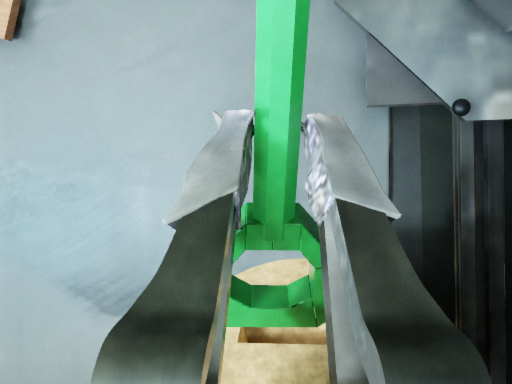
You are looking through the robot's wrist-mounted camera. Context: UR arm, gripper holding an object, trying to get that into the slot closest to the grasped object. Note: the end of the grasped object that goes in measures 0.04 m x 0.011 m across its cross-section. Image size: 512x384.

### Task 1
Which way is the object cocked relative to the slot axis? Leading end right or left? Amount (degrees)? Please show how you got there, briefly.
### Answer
Leading end at (268, 315)
50 mm back along its center line: (274, 192)
If it were straight, that would be at (247, 193)
The difference has a component of 26.7 px right
At about 3.49 px/mm, that's 26.7 / 3.49 = 7.7 mm
Its back end leans asin(7.7 / 50) = 9° that way, so its leading end points left
Answer: 9° left

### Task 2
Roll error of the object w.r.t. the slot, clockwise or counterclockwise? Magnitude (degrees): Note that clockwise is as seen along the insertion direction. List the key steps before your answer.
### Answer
Across its leading end, its midline runs from (217, 315) to (320, 315)
Matched to the slot, that would run from (218, 309) to (320, 321)
So it's rolled about 9° counterclockwise
Answer: 9° counterclockwise

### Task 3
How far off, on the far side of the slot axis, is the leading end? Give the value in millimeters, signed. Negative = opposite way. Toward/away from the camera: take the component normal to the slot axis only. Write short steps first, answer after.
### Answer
Leading end at (268, 315), slot at (293, 331)
Gap along the axis ≈ 18.2 mm
Pushed straight in, it lands at (274, 350)
Its miss has a component of 16.5 px closer to the camera
Scale that way ≈ 2.16 px/mm
Offset = 16.5 / 2.16 = 7.6 mm
Answer: -7.6

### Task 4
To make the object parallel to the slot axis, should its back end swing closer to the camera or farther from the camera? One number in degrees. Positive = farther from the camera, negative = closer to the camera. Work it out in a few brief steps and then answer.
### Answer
If it were straight, the object would be seen about 44° from end-on
It's seen about 43° from end-on
Its back end leans 44 - 43 = 1° closer to the camera, so its leading end points farther from the camera
Answer: 1
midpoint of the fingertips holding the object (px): (276, 114)
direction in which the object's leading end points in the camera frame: [-0.02, 0.83, 0.55]
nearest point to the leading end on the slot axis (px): (288, 295)
